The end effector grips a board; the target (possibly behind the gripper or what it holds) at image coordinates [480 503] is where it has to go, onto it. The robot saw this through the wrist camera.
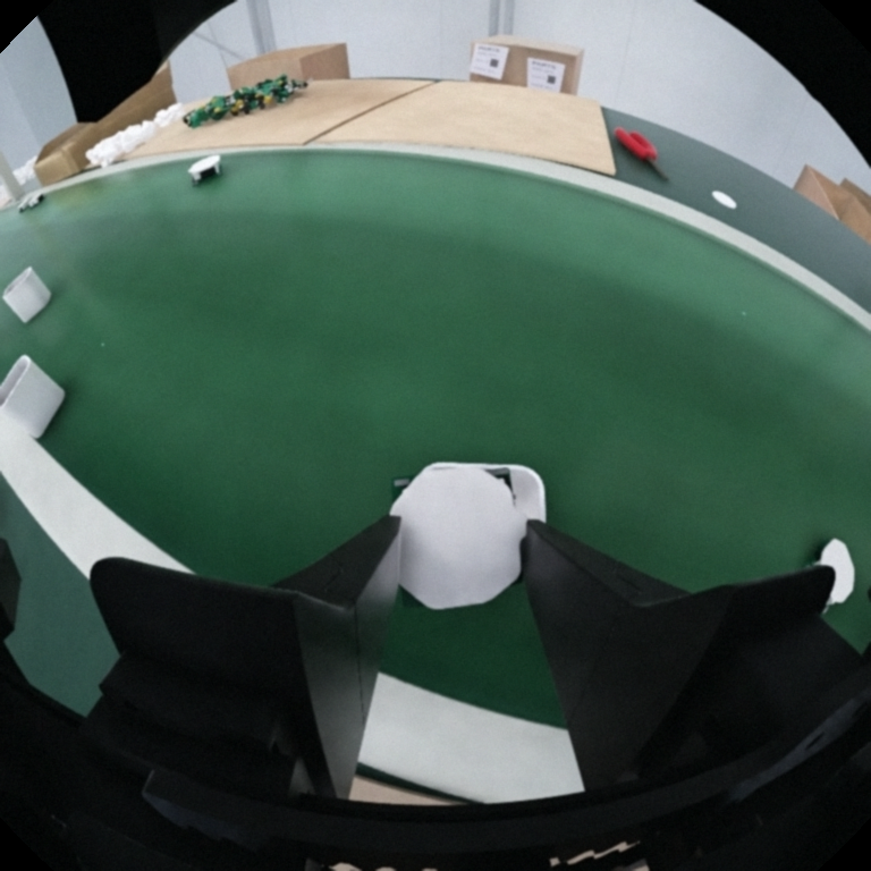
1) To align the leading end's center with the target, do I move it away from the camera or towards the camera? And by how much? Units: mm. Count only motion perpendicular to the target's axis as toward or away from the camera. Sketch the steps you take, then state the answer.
Leading end at (457, 536), target at (480, 503)
Gap along the axis ≈ 7.4 mm
Pushed straight on, it lands at (456, 541)
Its miss has a component of 43.3 px towards the camera
Scale that way ≈ 3.06 px/mm
Offset = 43.3 / 3.06 = 14.2 mm
Answer: Away, 14.2 mm
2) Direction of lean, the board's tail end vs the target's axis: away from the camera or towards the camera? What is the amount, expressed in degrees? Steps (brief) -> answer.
Leading end at (457, 536)
10 mm back along its center line: (462, 536)
If it were straight, that would be at (459, 527)
The difference has a component of 6.8 px towards the camera
At about 3.62 px/mm, that's 6.8 / 3.62 = 1.9 mm
Its tail end leans asin(1.9 / 10) = 11° that way, so its leading end points away from the camera
Answer: Towards, 11 degrees
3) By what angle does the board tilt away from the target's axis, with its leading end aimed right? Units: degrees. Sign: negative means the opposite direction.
-8
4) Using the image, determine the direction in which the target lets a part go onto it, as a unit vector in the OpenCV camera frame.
[0.01, 0.46, 0.89]
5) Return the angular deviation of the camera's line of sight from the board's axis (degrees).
7 degrees
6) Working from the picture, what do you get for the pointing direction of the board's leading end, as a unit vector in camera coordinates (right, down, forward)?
[-0.07, 0.25, 0.96]
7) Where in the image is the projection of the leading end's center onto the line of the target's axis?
(482, 495)
